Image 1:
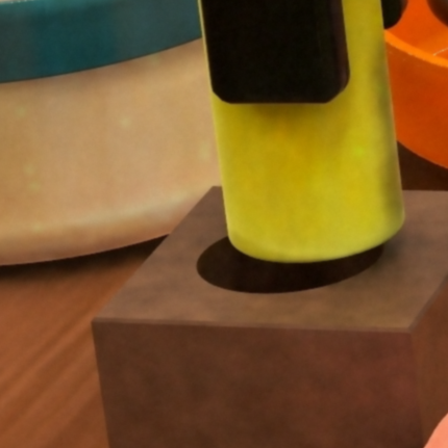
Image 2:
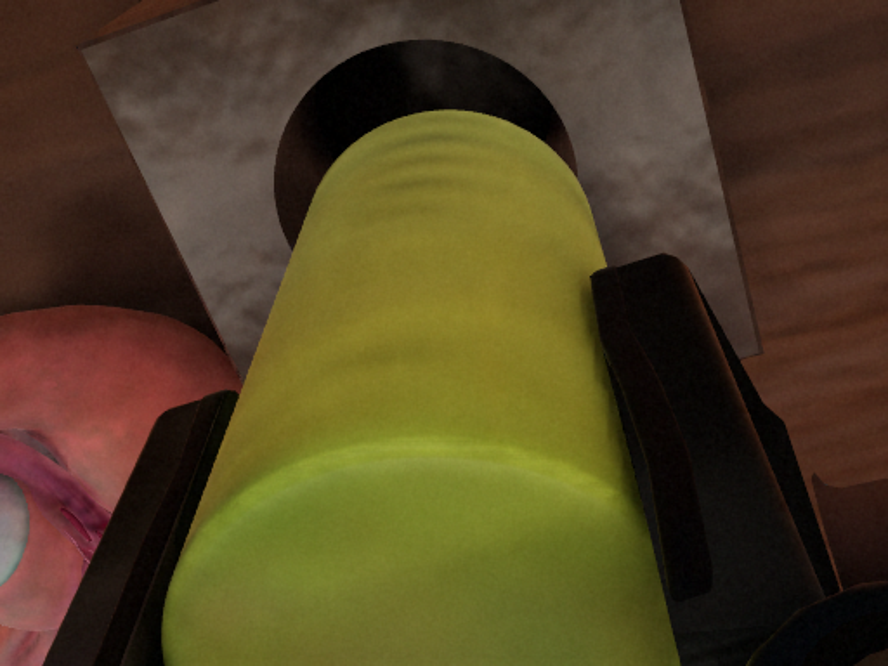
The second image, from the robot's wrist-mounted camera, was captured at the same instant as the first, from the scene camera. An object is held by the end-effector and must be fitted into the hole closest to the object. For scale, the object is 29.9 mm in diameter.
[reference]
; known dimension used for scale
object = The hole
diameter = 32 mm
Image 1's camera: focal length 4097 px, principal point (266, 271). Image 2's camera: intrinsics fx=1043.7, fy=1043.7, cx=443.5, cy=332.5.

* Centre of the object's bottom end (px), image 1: (317, 229)
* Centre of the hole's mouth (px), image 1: (290, 255)
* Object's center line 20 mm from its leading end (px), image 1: (303, 119)
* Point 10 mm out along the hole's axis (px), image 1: (283, 201)
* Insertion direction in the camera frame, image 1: [0.12, 0.92, 0.38]
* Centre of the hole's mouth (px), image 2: (425, 193)
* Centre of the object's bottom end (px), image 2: (449, 249)
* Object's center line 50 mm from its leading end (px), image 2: (437, 575)
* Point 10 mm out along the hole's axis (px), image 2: (422, 229)
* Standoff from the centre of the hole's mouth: 4.6 mm
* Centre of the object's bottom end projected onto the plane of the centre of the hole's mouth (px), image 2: (450, 233)
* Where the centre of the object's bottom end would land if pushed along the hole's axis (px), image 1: (320, 253)

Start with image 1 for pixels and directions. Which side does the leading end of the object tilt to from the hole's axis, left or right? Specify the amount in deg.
0°

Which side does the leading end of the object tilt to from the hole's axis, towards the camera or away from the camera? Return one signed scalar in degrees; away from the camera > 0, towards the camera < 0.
0

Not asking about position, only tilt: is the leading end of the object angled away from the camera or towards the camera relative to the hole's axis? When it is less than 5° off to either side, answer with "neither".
neither

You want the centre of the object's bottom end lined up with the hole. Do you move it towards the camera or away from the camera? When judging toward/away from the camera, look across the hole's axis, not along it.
Away

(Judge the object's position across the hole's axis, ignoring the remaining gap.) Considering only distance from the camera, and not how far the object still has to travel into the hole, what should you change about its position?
Move it farther from the camera
